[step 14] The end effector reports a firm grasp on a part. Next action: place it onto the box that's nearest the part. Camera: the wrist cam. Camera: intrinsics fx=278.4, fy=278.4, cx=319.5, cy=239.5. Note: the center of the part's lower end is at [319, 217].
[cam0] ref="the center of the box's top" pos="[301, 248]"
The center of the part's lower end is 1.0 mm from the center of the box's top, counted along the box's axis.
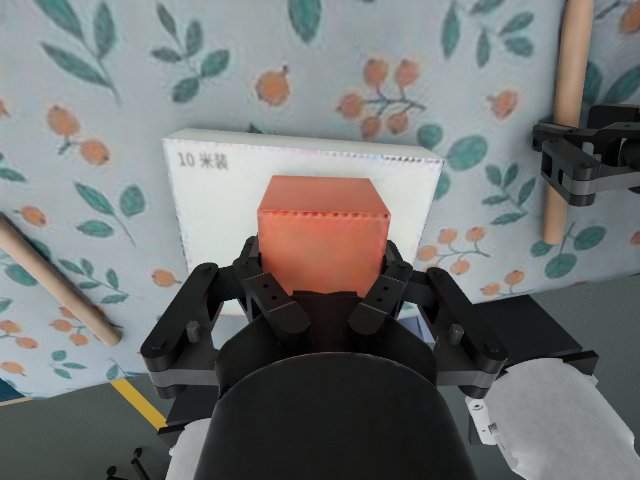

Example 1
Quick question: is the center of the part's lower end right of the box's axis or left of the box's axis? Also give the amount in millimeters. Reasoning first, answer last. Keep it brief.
Leading end at [319, 217], box at [301, 248]
Gap along the axis ≈ 1.0 mm
Pushed straight on, it lands at [319, 217]
Its miss has a component of 17.6 px right
Scale that way ≈ 1.2 px/mm
Offset = 17.6 / 1.2 = 14.7 mm
Final answer: Right, 14.7 mm
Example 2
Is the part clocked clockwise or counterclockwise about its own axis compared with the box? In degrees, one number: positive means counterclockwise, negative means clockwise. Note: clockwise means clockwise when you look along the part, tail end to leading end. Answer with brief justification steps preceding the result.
Across its leading end, its midline runs from [273, 216] to [364, 219]
Matched to the box, that would run from [273, 215] to [364, 220]
So it's rolled about 2° counterclockwise
Final answer: 2
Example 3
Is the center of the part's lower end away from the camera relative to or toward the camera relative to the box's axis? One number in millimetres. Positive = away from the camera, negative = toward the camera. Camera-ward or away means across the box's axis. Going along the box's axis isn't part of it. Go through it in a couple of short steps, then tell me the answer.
Leading end at [319, 217], box at [301, 248]
Gap along the axis ≈ 1.0 mm
Pushed straight on, it lands at [319, 217]
Its miss has a component of 31.4 px toward the camera
Scale that way ≈ 1.06 px/mm
Offset = 31.4 / 1.06 = 29.6 mm
Final answer: -29.6
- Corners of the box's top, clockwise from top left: [159, 137], [445, 159], [396, 323], [194, 316]
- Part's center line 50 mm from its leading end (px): [321, 250]
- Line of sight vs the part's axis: 25°
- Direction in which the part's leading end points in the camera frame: [-0.03, -0.49, 0.87]
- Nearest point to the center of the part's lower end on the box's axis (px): [301, 249]
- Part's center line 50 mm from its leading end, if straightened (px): [321, 250]
